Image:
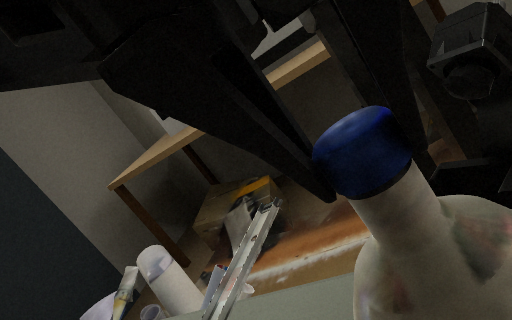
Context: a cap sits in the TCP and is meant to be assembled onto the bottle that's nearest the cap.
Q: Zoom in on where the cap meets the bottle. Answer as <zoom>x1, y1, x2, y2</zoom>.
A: <zoom>300, 110, 450, 260</zoom>
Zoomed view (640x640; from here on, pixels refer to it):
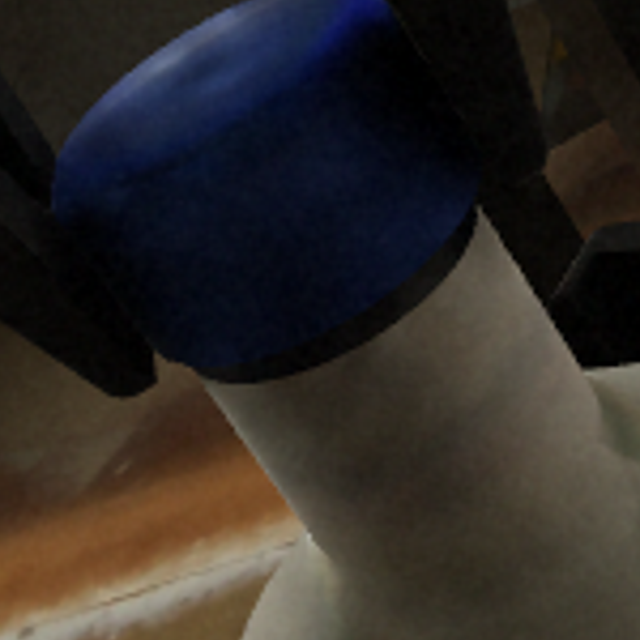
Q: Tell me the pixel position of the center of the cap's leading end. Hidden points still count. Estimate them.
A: (305, 241)
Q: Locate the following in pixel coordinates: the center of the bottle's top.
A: (324, 276)
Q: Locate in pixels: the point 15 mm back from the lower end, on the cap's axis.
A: (200, 87)
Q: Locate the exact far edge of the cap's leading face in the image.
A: (264, 179)
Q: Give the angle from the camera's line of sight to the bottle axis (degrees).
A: 64 degrees
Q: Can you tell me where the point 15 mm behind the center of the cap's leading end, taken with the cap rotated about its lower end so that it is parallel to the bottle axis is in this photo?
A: (202, 84)
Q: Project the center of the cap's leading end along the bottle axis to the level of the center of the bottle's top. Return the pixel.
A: (322, 266)
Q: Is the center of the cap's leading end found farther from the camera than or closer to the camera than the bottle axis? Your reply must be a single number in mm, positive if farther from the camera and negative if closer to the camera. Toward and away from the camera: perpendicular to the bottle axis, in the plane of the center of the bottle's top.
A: 1.7
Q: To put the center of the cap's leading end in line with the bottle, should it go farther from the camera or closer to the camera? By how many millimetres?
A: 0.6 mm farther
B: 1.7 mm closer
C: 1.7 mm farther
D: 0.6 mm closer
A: B
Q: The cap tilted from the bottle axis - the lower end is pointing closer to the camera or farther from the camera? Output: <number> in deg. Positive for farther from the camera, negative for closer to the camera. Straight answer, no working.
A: 1
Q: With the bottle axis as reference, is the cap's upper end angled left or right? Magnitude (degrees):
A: left, 1 degree
